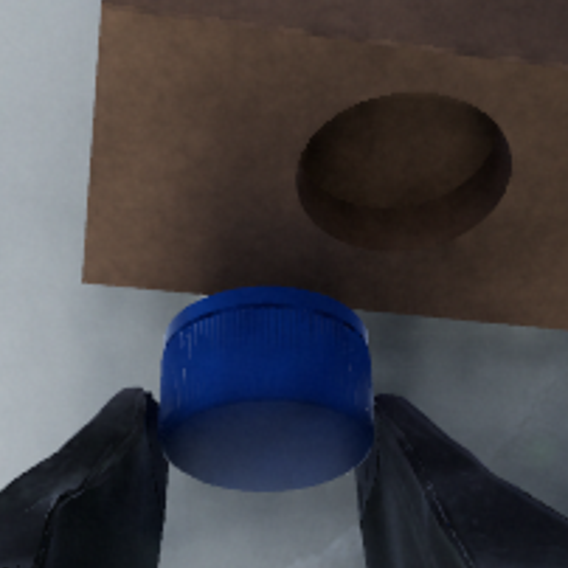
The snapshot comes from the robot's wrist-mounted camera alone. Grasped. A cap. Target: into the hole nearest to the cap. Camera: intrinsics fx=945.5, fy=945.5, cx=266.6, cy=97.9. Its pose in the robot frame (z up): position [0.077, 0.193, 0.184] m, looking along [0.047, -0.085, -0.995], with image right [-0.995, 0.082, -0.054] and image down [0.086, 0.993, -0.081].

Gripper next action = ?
Tilt the cap's rear end 6.7° toward the camera, pivoting on its leading end. Move the cap 21.6 mm right and 18.5 mm toward the camera. Then push it straight in.

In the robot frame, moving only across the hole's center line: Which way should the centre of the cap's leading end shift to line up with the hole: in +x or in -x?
-x

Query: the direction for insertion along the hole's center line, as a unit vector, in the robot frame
[0.00, -0.68, -0.74]

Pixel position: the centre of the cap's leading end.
(265, 344)

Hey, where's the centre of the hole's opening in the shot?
(403, 177)

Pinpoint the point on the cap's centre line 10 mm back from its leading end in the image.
(266, 409)

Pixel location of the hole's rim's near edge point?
(401, 92)

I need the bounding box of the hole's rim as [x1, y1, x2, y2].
[296, 92, 511, 251]

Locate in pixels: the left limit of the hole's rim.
(296, 187)

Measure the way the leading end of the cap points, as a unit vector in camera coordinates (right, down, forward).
[-0.01, -0.70, 0.71]

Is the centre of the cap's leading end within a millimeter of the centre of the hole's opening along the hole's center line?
no

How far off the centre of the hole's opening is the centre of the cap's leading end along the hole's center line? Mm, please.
12.3 mm

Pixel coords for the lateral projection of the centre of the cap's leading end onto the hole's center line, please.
(415, 241)

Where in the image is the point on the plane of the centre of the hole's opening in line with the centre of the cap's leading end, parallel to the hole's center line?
(264, 278)

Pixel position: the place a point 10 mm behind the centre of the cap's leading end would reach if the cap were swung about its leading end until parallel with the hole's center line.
(266, 405)

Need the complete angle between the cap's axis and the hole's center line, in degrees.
6.8
